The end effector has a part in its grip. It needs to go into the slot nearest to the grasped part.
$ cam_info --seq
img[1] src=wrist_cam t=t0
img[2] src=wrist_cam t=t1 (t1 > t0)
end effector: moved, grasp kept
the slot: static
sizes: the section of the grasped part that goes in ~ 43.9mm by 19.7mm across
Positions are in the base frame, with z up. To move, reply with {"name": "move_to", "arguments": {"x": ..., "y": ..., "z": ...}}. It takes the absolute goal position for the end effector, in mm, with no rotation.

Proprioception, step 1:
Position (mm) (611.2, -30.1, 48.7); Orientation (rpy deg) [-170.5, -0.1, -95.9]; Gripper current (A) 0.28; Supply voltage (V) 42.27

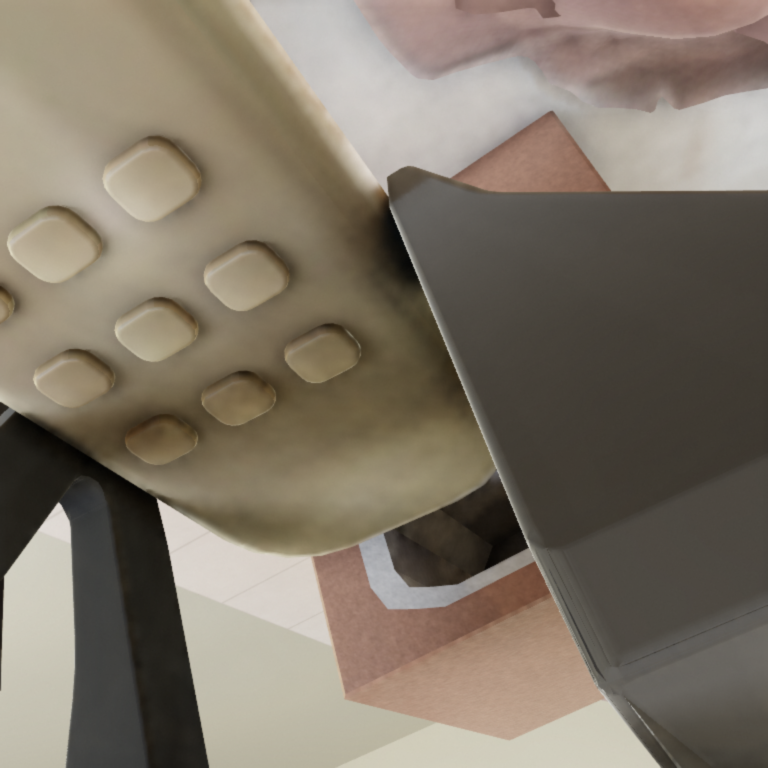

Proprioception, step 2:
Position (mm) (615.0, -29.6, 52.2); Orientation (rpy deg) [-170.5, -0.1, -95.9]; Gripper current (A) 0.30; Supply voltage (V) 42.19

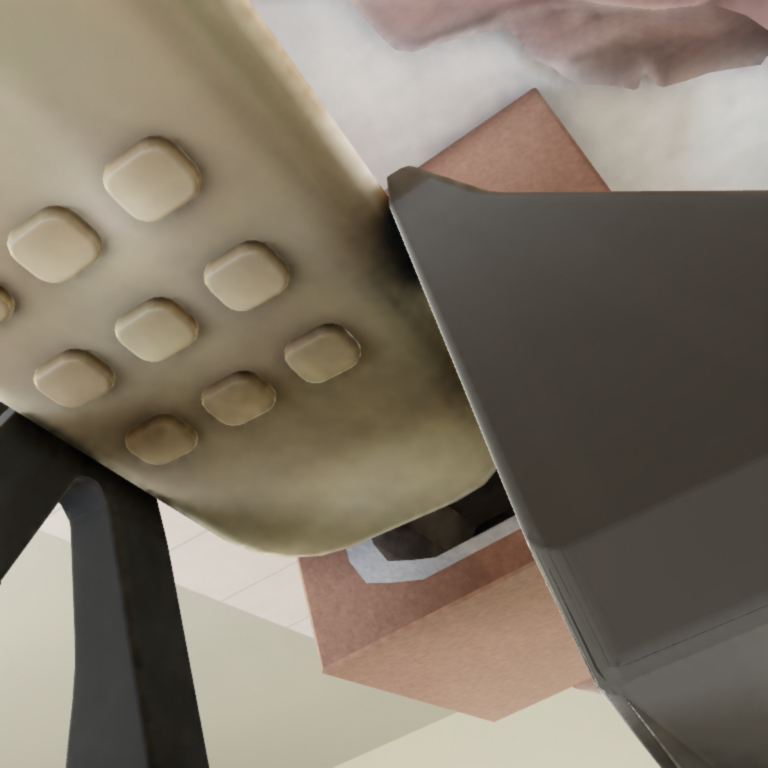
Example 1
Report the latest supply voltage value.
42.19 V
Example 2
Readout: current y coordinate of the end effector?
-29.6
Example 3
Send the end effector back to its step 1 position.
{"name": "move_to", "arguments": {"x": 611.2, "y": -30.1, "z": 48.7}}
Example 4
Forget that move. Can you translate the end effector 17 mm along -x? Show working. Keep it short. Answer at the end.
Now at (615.0, -29.6, 52.2)
Move by (-17.0, 0.0, 0.0)
x: 615.0 - 17.0 = 598.0
y: -29.6 + 0.0 = -29.6
z: 52.2 + 0.0 = 52.2
=> {"name": "move_to", "arguments": {"x": 598.0, "y": -29.6, "z": 52.2}}
